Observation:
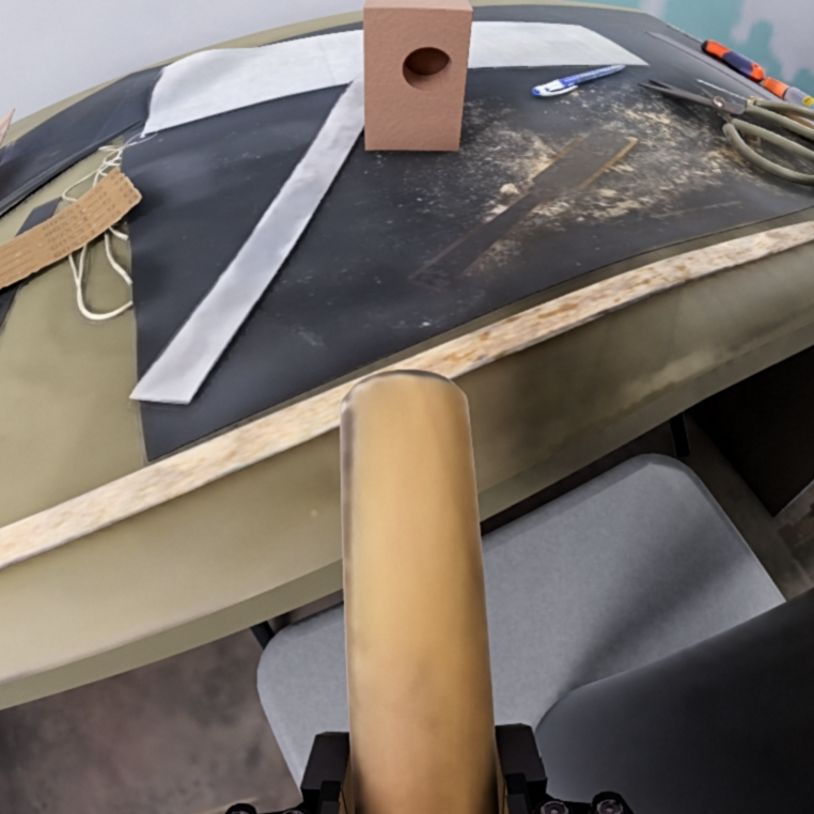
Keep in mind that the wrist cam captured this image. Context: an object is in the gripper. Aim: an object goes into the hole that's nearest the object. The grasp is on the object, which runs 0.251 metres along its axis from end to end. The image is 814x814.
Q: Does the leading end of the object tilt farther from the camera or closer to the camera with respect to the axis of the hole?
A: closer
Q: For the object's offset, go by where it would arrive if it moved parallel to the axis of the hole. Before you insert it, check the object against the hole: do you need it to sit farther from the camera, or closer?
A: Farther
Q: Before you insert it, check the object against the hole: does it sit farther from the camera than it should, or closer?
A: Closer
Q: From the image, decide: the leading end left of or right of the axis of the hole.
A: left
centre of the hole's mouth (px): [427, 69]
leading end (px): [404, 392]
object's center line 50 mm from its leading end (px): [411, 592]
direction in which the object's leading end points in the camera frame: [-0.06, -0.90, 0.43]
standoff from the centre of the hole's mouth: 264.9 mm
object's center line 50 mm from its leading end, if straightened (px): [409, 586]
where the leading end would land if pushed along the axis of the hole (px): [401, 55]
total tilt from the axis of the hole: 9°
